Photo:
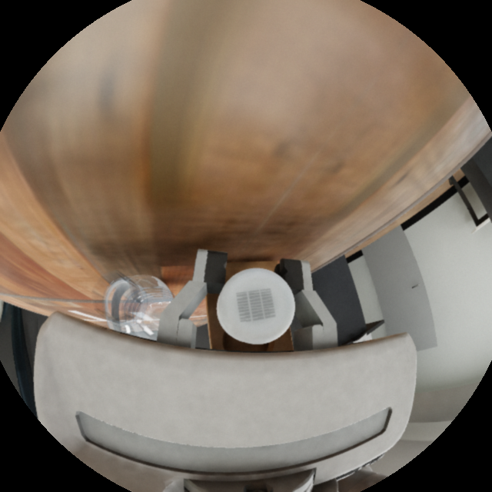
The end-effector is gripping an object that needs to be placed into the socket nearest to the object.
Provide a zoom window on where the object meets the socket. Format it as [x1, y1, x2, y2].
[140, 230, 320, 410]
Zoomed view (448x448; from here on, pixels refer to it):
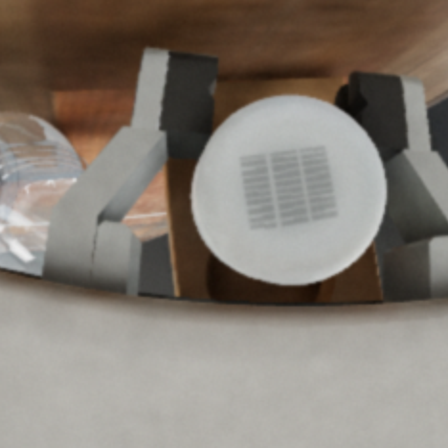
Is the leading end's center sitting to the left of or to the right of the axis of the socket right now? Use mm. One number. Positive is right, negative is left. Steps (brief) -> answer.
Leading end at (275, 196), socket at (272, 275)
Gap along the axis ≈ 34.3 mm
Pushed straight in, it lands at (244, 212)
Its miss has a component of 28.9 px left
Scale that way ≈ 3.68 px/mm
Offset = 28.9 / 3.68 = 7.9 mm
=> -7.9
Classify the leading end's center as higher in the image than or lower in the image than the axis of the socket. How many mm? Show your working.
Leading end at (275, 196), socket at (272, 275)
Gap along the axis ≈ 34.3 mm
Pushed straight in, it lands at (244, 212)
Its miss has a component of 62.6 px toward the top of the picture
Scale that way ≈ 3.64 px/mm
Offset = 62.6 / 3.64 = 17.2 mm
=> Higher, 17.2 mm
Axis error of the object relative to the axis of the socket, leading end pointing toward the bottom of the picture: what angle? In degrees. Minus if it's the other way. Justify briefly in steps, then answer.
Leading end at (275, 196)
10 mm back along its center line: (286, 192)
If it were straight, that would be at (289, 189)
The difference has a component of 2.4 px toward the bottom of the picture
At about 5.45 px/mm, that's 2.4 / 5.45 = 0.4 mm
Its tail end leans asin(0.4 / 10) = 2° that way, so its leading end points toward the top of the picture
=> -2
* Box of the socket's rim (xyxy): [206, 212, 335, 339]
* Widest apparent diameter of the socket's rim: 130 px
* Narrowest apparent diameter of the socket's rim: 127 px
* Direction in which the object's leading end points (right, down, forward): [-0.17, 0.41, 0.90]
